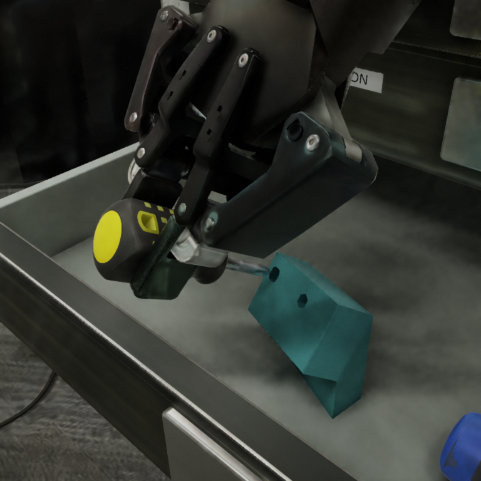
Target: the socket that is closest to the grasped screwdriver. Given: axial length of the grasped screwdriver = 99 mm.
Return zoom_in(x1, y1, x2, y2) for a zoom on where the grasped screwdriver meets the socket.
zoom_in(200, 220, 300, 320)
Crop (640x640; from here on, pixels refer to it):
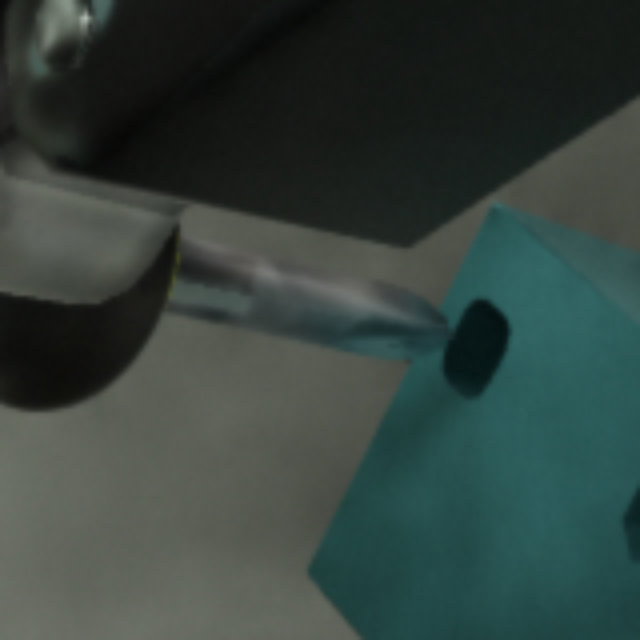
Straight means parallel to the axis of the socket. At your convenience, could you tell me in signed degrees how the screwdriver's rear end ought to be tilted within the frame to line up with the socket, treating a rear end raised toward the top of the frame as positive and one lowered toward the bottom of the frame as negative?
+4°
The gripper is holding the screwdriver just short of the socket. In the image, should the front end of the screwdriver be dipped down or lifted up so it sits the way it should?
down
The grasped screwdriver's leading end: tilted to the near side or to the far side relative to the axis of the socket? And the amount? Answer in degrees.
11 deg to the far side
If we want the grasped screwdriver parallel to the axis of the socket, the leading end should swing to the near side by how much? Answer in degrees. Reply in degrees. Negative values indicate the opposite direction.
+11
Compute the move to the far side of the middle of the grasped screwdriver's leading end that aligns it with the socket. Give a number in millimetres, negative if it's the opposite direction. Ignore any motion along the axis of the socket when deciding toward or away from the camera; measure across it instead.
-0.7
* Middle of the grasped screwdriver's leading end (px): (442, 333)
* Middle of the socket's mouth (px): (475, 348)
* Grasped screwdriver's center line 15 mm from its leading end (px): (313, 305)
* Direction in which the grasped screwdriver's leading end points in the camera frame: [0.72, 0.19, 0.67]
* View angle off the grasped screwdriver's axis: 44 deg
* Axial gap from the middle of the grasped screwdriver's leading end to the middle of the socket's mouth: 3.1 mm
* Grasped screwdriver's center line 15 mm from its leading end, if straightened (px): (295, 285)
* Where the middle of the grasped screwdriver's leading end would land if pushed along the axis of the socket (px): (472, 343)
